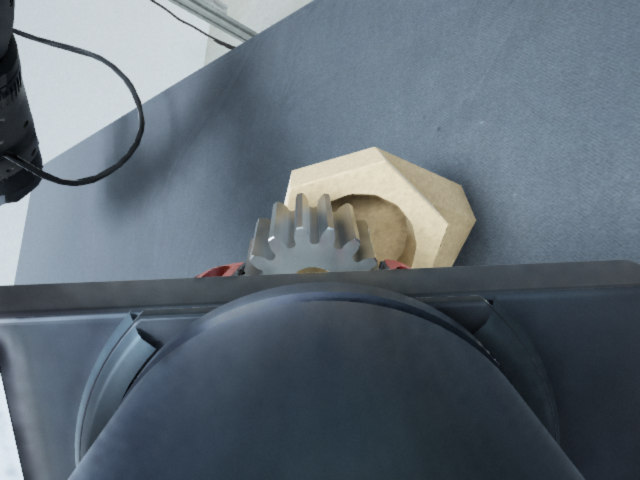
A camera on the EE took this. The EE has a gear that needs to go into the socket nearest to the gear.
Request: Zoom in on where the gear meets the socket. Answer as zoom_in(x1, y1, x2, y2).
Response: zoom_in(180, 60, 520, 400)
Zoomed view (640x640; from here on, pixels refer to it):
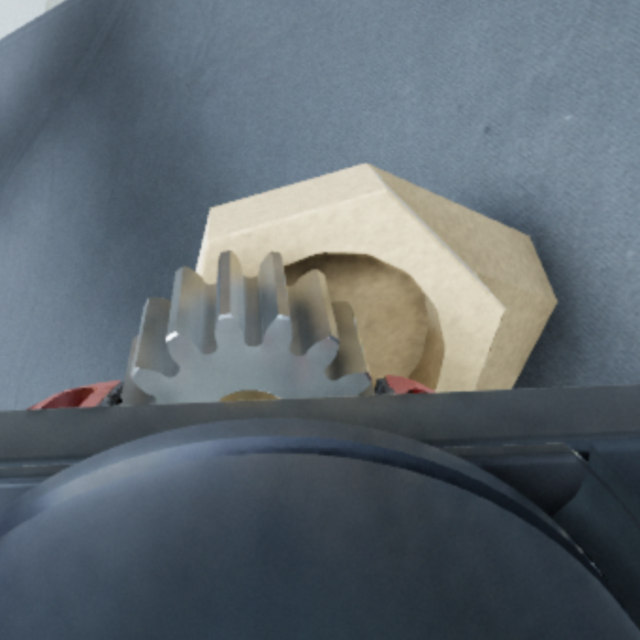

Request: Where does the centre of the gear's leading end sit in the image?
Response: (247, 353)

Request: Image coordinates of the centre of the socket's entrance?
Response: (335, 357)

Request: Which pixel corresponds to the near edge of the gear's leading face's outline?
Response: (226, 249)

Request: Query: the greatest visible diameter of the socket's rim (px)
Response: 219 px

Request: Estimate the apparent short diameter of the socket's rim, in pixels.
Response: 199 px

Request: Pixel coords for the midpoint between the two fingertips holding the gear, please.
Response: (251, 386)

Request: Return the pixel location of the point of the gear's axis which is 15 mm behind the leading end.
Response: (248, 397)

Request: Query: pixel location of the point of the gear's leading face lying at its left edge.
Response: (135, 371)

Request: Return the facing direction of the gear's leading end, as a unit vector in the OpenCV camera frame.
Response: [-0.03, -0.48, 0.88]

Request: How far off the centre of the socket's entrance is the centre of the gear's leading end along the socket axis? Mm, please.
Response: 7.9 mm

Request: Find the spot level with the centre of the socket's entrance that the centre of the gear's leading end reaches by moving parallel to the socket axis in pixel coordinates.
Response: (246, 338)

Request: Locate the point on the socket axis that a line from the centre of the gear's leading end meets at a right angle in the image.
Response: (340, 373)

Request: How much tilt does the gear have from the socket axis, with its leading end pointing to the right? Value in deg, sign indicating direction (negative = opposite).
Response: 1

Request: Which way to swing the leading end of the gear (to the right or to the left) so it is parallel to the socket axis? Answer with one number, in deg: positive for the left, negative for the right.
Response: 1

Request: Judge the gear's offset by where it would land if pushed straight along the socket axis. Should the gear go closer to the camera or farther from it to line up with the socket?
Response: Farther

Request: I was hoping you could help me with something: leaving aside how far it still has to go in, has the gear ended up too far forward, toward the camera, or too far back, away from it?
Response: forward

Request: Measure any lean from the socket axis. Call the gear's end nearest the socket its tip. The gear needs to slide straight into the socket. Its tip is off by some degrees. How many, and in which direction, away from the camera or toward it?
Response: 7 degrees, toward the camera.
